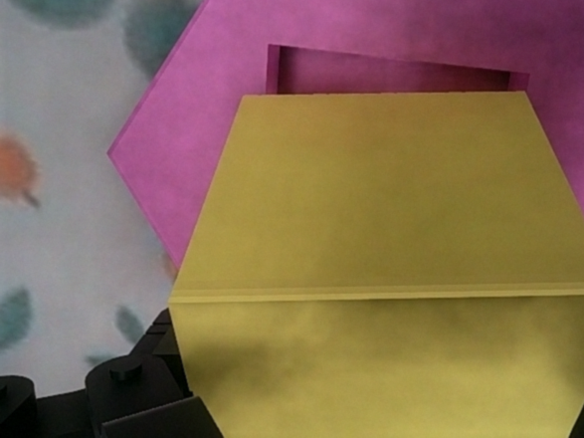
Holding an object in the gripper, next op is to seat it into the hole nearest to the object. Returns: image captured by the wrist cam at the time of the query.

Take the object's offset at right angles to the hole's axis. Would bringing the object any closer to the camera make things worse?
No
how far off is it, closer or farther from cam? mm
farther, 3.9 mm
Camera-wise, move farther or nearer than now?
Nearer
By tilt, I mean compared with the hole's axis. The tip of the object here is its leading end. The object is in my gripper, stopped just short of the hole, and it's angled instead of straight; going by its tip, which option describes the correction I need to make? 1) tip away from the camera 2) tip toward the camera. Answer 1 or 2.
1
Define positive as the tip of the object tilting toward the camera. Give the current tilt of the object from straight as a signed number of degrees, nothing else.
12
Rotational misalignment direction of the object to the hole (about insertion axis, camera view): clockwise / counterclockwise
counterclockwise
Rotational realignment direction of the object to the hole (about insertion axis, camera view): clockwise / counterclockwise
clockwise
